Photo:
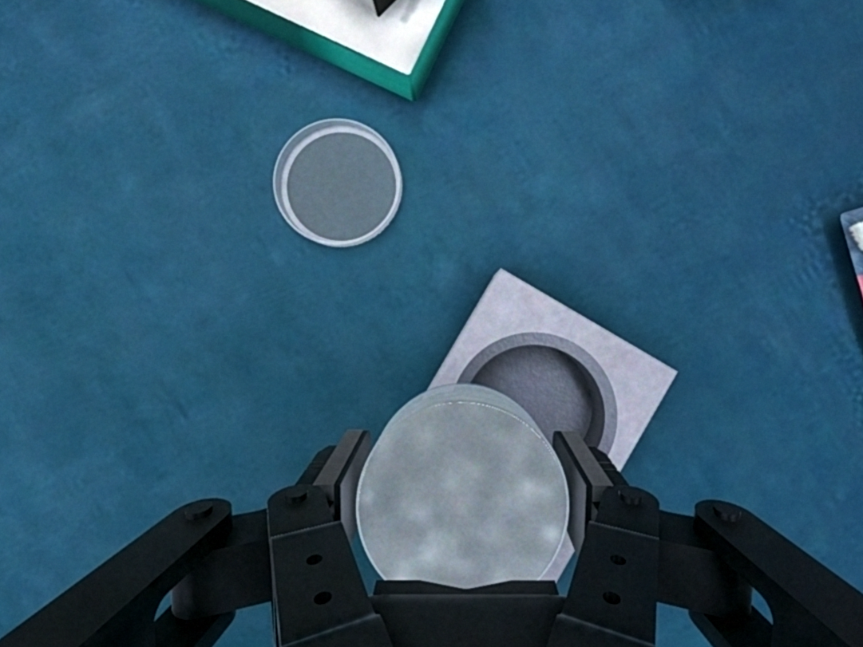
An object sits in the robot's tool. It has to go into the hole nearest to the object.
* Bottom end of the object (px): (461, 466)
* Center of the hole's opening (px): (533, 416)
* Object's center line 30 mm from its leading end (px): (463, 506)
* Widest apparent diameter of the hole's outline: 144 px
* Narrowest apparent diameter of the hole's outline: 142 px
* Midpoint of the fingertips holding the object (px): (461, 462)
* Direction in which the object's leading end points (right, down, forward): [-0.02, 0.02, 1.00]
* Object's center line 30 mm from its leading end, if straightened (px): (461, 506)
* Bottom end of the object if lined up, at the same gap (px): (548, 439)
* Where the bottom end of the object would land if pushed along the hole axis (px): (461, 438)
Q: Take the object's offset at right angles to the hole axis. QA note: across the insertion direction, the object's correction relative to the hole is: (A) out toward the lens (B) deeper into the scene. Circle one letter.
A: A
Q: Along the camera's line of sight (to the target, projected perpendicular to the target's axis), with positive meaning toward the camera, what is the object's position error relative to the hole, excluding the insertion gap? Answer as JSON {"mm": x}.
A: {"mm": -0.7}
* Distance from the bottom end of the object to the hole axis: 30.4 mm
